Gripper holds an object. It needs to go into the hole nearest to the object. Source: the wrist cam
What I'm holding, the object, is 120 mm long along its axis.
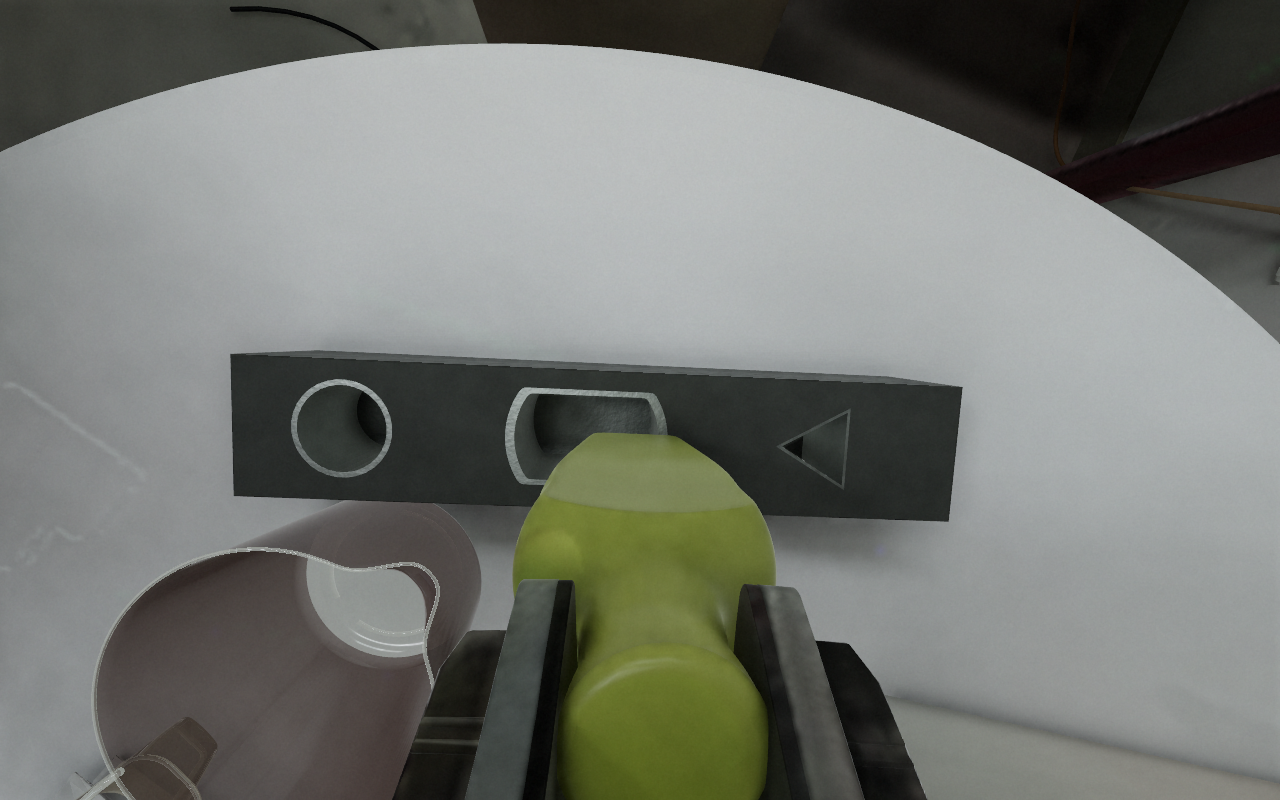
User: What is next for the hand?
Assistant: Move the object 13.9 mm to the left and 9.3 mm toward the top of the picture. Then guide it straight in.

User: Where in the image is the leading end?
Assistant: [633, 470]

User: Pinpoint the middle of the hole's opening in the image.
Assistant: [586, 438]

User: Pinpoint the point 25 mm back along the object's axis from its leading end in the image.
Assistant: [636, 493]

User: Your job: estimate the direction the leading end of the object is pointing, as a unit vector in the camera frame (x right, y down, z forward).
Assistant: [-0.04, -0.11, 0.99]

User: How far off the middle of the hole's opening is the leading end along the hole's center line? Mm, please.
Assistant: Can't tell exactly when looking along the axis: probably 0 to 7 mm. A look from the side would settle it.

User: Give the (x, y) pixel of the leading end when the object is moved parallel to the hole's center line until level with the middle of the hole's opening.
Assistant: [633, 469]

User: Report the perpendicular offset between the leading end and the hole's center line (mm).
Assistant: 16.7
